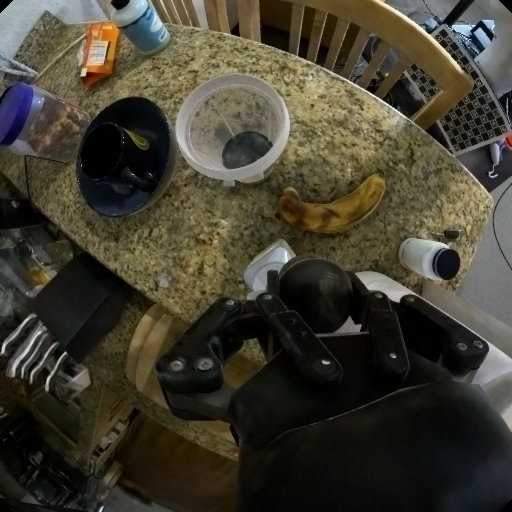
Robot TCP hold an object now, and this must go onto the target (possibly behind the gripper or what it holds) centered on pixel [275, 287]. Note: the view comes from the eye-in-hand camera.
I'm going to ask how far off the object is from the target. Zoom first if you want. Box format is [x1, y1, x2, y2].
[210, 200, 380, 370]
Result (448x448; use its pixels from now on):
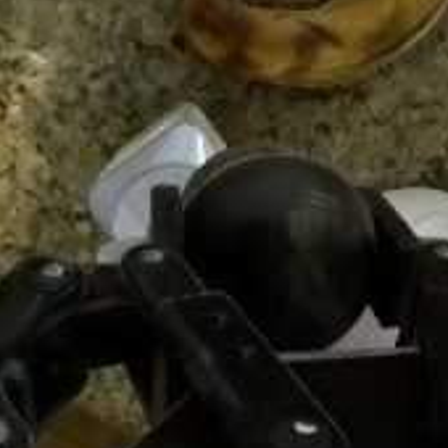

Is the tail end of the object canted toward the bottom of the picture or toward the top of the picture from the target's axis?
Down

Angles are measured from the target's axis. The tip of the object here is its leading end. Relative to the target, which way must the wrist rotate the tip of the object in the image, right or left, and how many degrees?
Right, 4 degrees

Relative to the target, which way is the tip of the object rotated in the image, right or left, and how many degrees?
Left, 4 degrees

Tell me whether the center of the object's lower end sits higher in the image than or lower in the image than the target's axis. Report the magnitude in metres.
0.0128 m higher

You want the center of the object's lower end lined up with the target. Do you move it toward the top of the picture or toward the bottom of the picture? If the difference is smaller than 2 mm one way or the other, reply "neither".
Down
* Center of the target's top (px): (172, 230)
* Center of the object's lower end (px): (256, 222)
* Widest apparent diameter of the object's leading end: 164 px
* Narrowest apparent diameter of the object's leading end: 153 px
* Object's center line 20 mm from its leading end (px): (269, 248)
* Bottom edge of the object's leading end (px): (250, 298)
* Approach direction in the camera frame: [0.10, -0.14, 0.98]
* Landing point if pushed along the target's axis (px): (245, 194)
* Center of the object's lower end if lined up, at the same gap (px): (169, 264)
